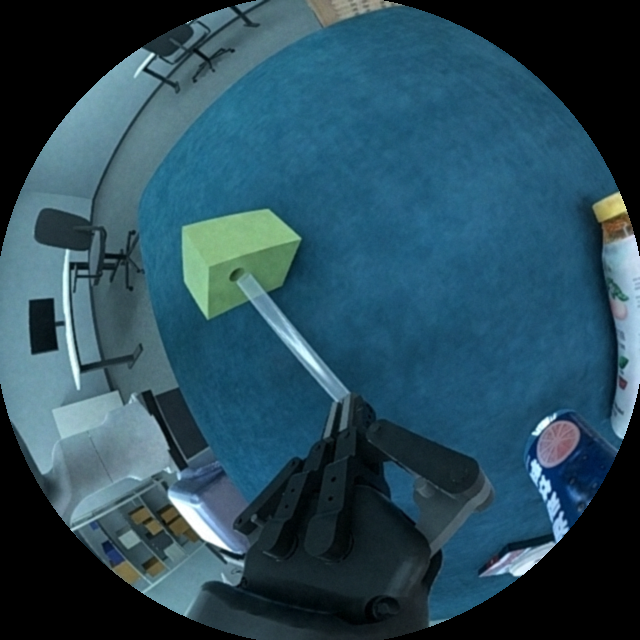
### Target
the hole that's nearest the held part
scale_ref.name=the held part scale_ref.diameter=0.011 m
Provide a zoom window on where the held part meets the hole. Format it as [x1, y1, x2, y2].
[190, 230, 290, 330]
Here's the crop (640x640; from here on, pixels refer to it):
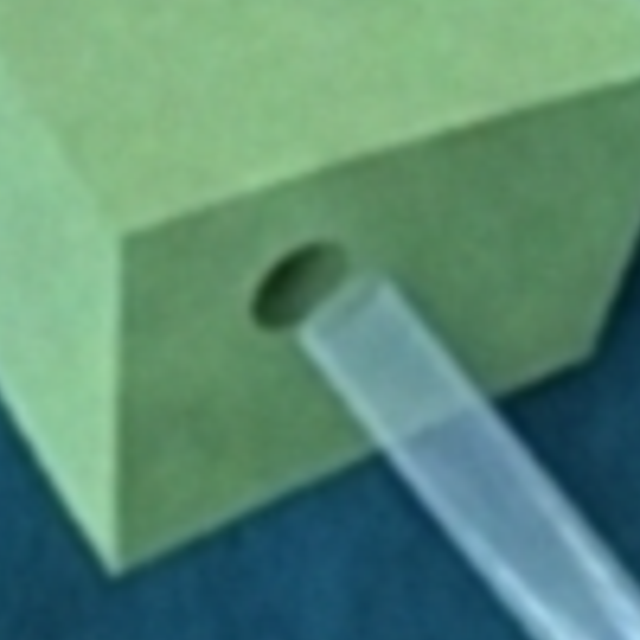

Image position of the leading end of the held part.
[342, 307]

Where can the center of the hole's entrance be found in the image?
[300, 286]

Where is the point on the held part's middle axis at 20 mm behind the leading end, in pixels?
[458, 454]

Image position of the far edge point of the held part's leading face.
[352, 320]

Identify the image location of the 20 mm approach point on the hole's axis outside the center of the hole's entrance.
[407, 419]

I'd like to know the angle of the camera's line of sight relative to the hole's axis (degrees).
56.0

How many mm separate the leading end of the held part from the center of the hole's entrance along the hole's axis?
3.1 mm

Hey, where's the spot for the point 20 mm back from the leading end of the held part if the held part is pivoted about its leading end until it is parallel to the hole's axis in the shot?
[451, 440]

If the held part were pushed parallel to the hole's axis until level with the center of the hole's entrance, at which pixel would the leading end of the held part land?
[326, 287]

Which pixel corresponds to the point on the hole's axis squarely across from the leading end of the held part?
[316, 306]

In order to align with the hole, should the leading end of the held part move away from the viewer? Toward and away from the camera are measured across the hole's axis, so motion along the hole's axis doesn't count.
no

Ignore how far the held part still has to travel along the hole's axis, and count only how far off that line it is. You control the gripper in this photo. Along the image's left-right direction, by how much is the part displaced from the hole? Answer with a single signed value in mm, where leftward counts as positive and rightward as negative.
-2.0 mm

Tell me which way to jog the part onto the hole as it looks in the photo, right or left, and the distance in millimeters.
Left, 2.0 millimeters

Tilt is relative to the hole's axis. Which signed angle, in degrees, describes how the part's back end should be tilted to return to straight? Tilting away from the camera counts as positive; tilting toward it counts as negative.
-13.6°

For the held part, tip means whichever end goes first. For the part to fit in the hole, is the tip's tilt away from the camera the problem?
No
